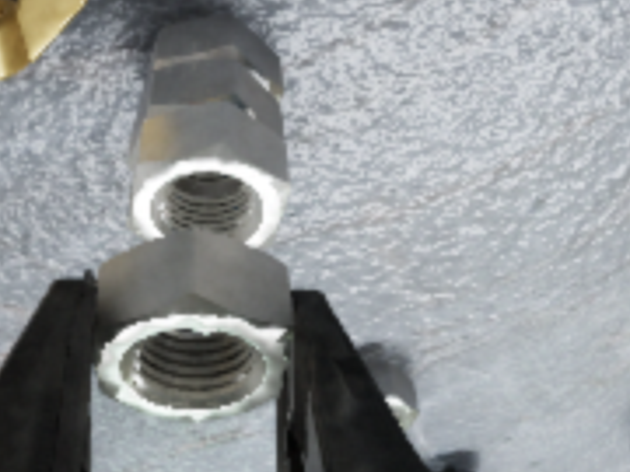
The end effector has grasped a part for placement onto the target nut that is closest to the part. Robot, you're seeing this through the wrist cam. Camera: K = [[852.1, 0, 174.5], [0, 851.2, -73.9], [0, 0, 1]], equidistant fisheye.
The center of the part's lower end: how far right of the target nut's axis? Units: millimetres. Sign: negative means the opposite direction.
-1.3

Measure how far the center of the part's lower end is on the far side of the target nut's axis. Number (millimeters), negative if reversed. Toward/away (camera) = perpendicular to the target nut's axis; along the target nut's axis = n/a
-5.0

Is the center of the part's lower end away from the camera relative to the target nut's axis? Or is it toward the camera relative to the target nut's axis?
Toward

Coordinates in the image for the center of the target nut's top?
(205, 213)

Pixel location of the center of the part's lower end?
(193, 293)

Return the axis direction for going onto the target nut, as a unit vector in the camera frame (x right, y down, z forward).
[0.05, -0.40, 0.91]

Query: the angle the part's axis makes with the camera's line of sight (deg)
48°

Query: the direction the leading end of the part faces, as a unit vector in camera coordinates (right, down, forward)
[0.02, -0.40, 0.92]

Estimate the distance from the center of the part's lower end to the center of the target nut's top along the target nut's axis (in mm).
21.1 mm

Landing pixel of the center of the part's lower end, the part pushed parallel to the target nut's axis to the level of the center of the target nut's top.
(197, 188)
